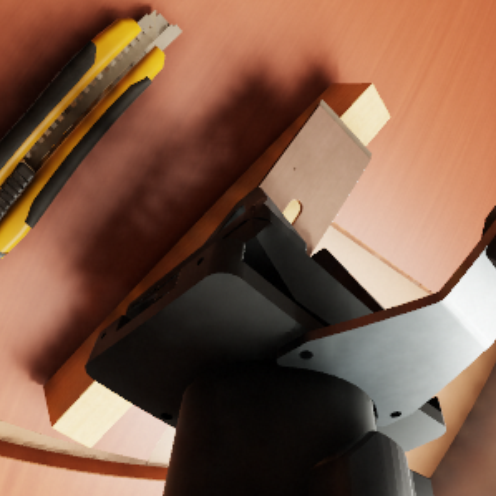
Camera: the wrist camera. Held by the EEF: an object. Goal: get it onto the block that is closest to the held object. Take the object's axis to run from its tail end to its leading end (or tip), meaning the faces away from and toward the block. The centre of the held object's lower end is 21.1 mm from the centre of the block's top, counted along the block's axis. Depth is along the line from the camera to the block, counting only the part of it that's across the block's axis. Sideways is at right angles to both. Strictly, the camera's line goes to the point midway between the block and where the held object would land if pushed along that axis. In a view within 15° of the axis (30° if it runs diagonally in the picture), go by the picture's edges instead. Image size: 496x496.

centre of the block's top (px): (234, 264)
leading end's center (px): (261, 253)
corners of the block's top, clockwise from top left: (372, 82), (391, 117), (90, 449), (50, 427)
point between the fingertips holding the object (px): (284, 227)
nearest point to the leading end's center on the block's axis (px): (255, 278)
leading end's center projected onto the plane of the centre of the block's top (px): (240, 241)
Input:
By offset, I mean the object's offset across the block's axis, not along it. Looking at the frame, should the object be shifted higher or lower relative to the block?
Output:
Lower
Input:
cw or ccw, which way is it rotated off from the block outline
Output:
ccw
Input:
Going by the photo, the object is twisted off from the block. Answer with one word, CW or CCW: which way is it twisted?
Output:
CCW
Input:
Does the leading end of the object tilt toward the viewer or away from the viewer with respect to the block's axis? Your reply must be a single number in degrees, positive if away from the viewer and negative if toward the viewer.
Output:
11.0
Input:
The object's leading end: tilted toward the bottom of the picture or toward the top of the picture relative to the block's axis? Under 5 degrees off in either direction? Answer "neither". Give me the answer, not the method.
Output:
down
